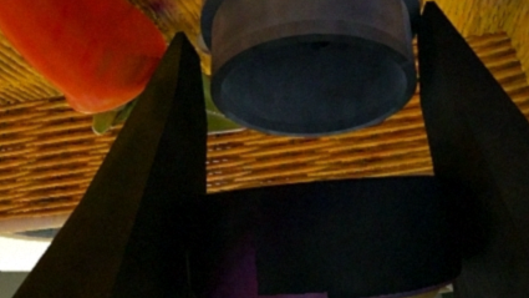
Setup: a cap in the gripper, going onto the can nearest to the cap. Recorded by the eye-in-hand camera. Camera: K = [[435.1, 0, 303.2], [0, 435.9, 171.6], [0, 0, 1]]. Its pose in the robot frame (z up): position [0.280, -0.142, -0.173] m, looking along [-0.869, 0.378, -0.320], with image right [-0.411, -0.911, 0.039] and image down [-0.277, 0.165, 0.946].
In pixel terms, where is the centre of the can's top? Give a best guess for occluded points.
[313, 96]
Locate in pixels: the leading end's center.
[316, 190]
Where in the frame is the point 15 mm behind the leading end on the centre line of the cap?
[323, 270]
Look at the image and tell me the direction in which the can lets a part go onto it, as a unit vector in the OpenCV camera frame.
[-0.04, -0.95, 0.32]
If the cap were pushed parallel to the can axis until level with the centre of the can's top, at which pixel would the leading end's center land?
[312, 105]
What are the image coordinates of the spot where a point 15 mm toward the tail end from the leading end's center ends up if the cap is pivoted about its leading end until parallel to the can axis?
[320, 271]
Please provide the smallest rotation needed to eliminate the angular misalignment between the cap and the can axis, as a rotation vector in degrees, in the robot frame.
[3, 13, 0]
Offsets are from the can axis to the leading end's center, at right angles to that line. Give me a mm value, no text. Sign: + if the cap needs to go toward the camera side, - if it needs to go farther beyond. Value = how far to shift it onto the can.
3.6
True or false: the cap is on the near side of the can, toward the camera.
False
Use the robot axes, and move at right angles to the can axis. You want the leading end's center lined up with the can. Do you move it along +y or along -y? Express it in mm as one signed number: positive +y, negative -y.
-1.6
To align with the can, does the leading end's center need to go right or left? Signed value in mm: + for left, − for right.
-0.3
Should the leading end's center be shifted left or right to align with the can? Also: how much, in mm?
Right, 0.3 mm
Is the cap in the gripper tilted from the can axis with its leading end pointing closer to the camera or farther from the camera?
Closer
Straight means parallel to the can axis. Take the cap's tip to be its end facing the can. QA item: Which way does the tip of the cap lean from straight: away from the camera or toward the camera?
The tip leans 13° toward the camera.
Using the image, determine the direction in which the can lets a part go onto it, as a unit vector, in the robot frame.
[0.00, 0.00, -1.00]
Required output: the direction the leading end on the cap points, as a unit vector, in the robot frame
[0.22, -0.05, -0.97]
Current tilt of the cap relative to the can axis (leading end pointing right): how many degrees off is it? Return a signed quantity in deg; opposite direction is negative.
-2
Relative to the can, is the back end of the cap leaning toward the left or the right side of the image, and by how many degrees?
Toward the right side, 2 degrees
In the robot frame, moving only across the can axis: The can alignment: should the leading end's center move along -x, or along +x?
+x
